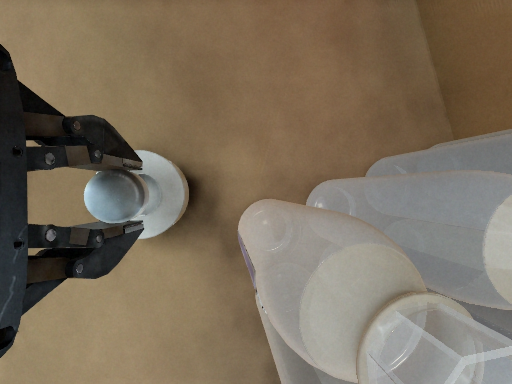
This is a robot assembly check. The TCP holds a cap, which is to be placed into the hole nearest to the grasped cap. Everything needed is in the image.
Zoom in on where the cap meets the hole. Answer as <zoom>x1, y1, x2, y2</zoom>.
<zoom>70, 130, 190, 250</zoom>
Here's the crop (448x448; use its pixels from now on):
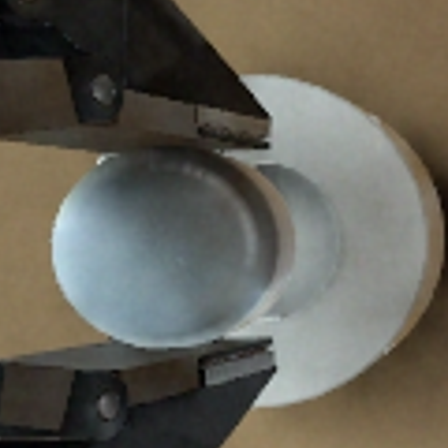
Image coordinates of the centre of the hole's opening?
[256, 241]
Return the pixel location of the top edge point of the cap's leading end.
[187, 150]
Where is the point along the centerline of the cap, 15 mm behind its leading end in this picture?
[169, 246]
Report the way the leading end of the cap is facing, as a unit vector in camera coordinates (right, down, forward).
[-0.25, 0.00, 0.97]
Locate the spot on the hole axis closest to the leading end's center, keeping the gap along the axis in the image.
[190, 246]
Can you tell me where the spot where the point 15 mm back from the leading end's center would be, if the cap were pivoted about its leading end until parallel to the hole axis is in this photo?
[157, 247]
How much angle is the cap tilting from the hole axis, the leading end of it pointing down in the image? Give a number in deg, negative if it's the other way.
0
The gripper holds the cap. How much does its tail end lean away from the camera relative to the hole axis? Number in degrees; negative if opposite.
-7
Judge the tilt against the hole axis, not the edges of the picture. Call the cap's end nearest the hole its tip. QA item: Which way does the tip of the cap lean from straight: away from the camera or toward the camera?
The tip leans 7° away from the camera.
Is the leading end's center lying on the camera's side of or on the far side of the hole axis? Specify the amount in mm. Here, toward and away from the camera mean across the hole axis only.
camera's side, 0.8 mm
